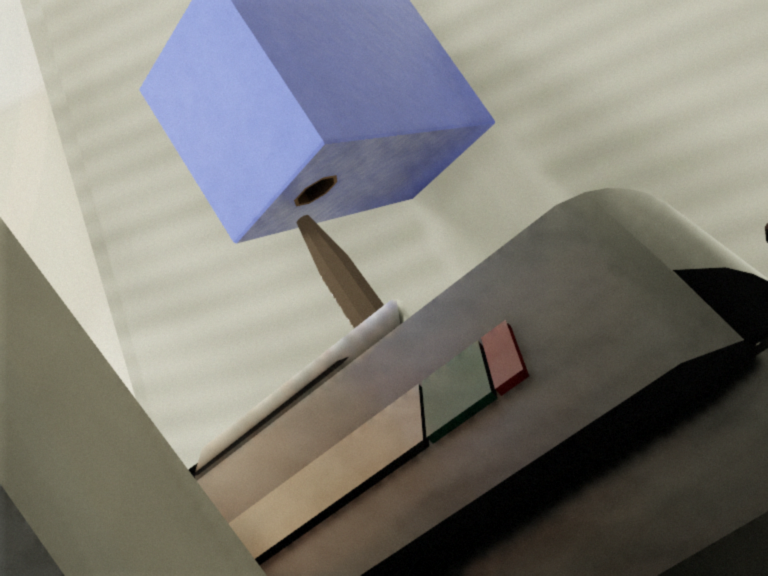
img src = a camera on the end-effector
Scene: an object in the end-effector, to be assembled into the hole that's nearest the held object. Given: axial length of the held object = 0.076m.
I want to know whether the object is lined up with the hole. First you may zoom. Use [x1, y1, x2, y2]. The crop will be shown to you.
[200, 140, 410, 350]
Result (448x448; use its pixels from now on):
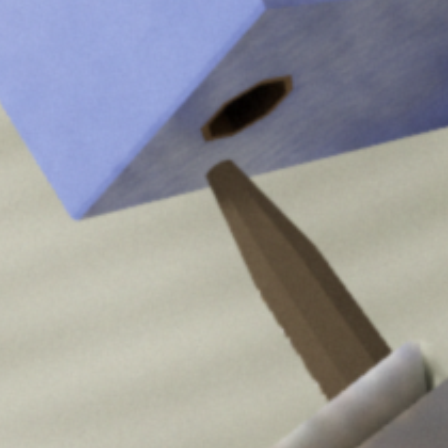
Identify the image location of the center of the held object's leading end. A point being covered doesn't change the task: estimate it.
[217, 167]
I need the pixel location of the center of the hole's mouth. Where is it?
[247, 108]
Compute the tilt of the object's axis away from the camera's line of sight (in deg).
68 degrees
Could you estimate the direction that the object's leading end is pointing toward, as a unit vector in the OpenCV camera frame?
[-0.55, -0.80, 0.24]
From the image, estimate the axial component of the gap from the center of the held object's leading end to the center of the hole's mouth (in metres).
0.0030 m
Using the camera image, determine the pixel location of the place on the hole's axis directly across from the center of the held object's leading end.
[264, 134]
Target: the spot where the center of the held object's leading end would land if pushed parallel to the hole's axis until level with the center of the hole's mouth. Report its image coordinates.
[200, 140]
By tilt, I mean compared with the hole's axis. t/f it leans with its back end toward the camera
true
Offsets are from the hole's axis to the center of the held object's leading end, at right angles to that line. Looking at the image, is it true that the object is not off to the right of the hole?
Yes
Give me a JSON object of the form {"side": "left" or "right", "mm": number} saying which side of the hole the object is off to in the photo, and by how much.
{"side": "left", "mm": 5.3}
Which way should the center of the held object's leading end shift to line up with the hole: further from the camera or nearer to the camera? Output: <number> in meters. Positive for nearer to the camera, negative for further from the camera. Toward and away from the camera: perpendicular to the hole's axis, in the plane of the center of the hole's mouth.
+0.0005
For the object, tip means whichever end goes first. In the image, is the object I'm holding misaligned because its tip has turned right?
No
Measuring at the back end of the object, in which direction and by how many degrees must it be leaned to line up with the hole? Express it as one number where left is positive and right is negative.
+2°
